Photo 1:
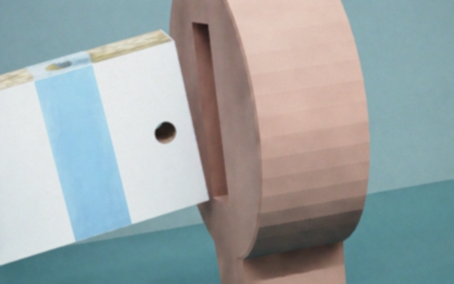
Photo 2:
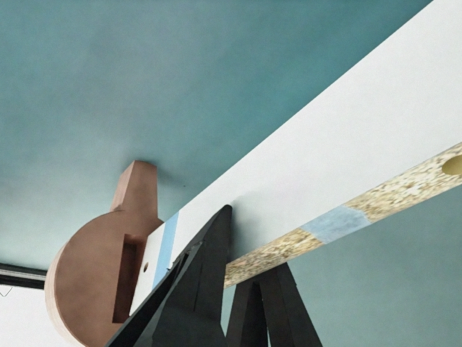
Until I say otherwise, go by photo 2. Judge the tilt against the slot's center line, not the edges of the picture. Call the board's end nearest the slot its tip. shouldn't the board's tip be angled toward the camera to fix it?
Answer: no
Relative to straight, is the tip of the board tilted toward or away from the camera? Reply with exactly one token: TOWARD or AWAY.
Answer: TOWARD
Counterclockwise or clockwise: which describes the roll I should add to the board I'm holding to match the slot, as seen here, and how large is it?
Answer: Counterclockwise, 10°.
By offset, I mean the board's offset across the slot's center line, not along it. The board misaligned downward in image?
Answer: Yes
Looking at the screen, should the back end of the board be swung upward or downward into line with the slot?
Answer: downward
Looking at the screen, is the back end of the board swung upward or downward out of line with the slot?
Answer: upward
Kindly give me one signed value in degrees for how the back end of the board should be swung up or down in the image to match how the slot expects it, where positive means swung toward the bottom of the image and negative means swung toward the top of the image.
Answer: +6°
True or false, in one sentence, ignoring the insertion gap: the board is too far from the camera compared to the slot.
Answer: True, it is too far from the camera.
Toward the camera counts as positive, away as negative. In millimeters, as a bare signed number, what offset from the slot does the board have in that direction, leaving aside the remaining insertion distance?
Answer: -9.6
